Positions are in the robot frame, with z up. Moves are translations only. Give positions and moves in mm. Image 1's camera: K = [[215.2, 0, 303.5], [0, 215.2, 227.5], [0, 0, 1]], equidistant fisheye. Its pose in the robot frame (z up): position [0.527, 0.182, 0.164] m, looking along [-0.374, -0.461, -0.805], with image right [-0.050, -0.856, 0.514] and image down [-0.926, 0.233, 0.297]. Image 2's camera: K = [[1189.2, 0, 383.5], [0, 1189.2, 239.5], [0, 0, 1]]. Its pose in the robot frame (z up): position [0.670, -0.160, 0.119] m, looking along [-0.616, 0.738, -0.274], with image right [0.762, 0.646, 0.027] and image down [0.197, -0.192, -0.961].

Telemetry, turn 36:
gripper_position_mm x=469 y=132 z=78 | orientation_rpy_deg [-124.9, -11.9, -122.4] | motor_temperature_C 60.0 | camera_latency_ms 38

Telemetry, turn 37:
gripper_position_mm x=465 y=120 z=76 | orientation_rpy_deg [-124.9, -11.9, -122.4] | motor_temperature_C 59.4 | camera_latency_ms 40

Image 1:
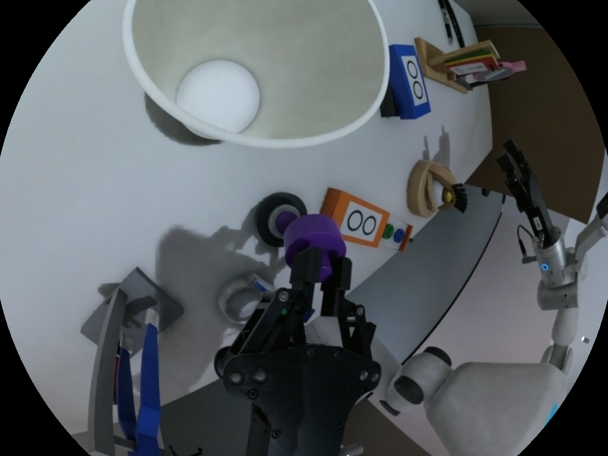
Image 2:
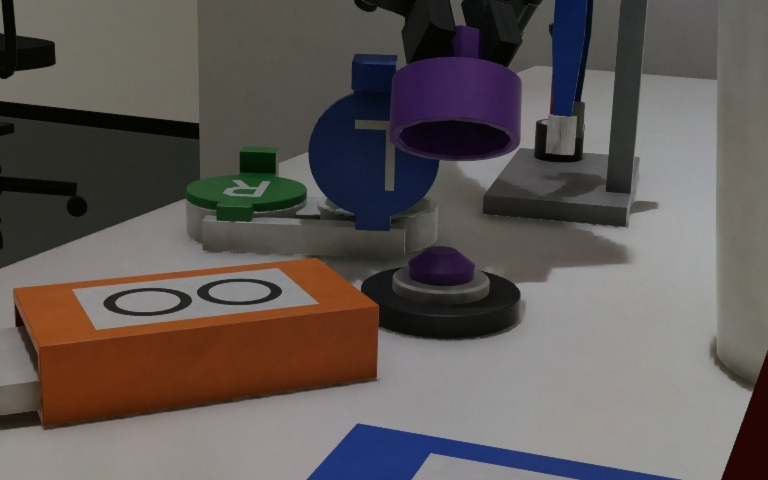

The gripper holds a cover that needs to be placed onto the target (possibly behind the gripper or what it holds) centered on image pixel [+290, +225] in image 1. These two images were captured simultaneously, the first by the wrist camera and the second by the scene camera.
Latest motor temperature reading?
59.4 C

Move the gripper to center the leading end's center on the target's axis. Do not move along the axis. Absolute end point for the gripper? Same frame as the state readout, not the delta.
x=463 y=119 z=76

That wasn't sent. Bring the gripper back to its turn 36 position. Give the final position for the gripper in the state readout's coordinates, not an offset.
x=469 y=132 z=78

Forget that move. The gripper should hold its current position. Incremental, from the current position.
x=0 y=0 z=0
